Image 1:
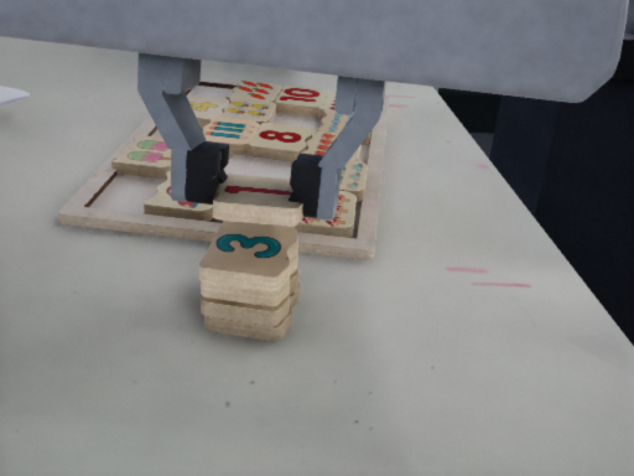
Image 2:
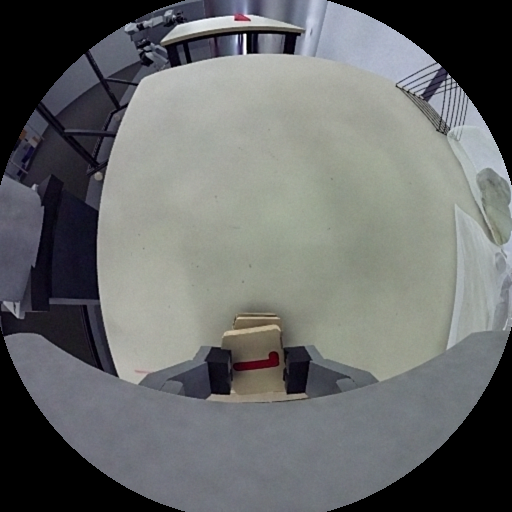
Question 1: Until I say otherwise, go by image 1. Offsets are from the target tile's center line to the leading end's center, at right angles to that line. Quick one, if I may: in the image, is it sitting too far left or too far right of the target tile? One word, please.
right
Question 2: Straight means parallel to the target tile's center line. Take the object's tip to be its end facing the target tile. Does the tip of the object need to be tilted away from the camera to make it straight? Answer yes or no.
yes
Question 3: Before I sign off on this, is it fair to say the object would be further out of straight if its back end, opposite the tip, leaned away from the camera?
Yes
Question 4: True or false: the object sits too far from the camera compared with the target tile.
True
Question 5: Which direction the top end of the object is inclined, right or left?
It is inclined to the right.
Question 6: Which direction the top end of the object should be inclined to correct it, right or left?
It should be inclined to the left.
